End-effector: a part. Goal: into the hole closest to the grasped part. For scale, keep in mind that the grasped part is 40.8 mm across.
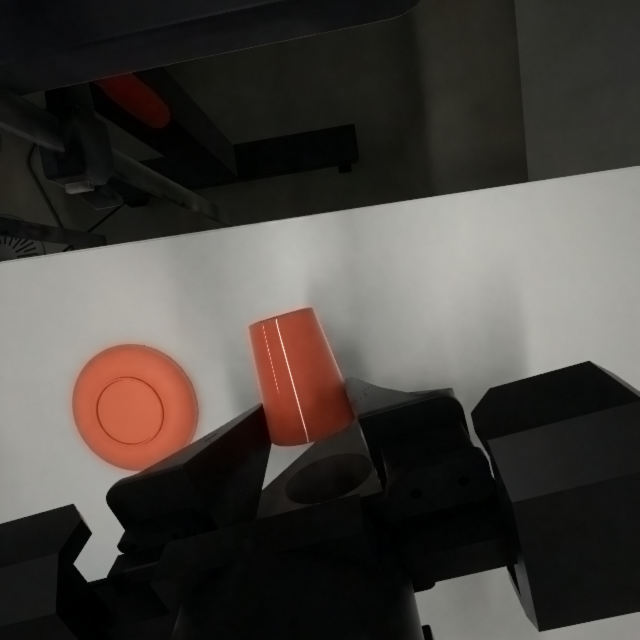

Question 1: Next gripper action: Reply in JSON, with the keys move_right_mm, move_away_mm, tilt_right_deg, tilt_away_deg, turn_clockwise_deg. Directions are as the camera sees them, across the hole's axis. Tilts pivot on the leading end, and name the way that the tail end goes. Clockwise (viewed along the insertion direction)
{"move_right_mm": -0.5, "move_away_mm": -2.4, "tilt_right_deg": -1, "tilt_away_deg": -1, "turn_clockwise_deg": 0}
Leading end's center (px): (313, 426)
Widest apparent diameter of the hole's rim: 92 px
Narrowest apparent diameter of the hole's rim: 42 px
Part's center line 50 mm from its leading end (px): (282, 322)
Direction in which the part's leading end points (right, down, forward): [0.28, 0.96, 0.06]
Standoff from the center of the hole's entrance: 23.7 mm
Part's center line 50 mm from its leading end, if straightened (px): (281, 322)
